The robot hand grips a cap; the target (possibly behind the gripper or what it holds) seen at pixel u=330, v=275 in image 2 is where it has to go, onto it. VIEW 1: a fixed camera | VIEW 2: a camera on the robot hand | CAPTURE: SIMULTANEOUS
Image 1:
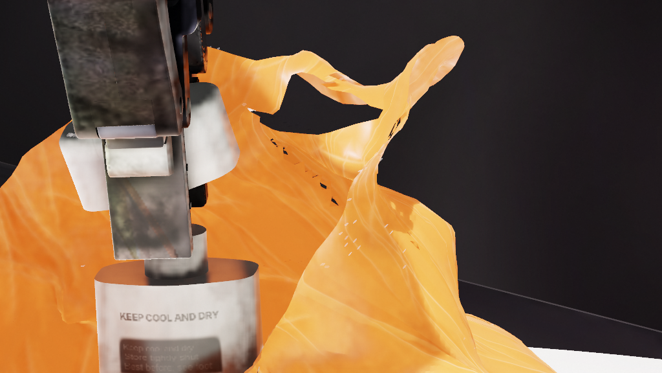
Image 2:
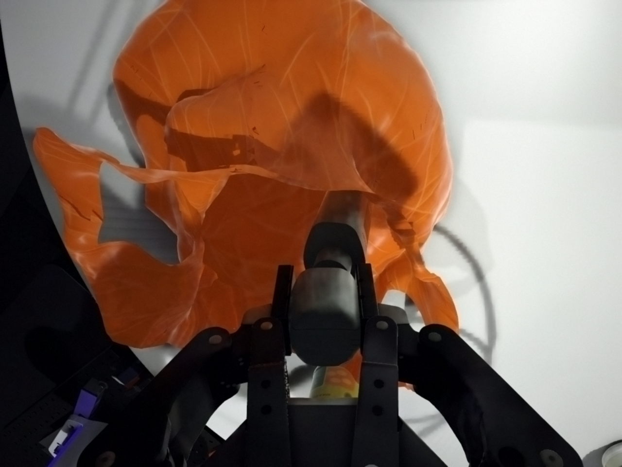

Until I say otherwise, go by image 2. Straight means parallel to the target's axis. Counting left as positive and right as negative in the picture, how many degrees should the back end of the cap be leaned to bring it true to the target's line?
13°
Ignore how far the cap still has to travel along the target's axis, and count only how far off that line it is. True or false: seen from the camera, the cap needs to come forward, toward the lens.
True
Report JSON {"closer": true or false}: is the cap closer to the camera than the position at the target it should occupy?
{"closer": false}
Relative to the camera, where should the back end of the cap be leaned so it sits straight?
Toward the camera
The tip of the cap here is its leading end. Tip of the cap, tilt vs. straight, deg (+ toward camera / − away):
12°
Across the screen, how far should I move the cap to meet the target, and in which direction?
1 mm to the left
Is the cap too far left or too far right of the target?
right
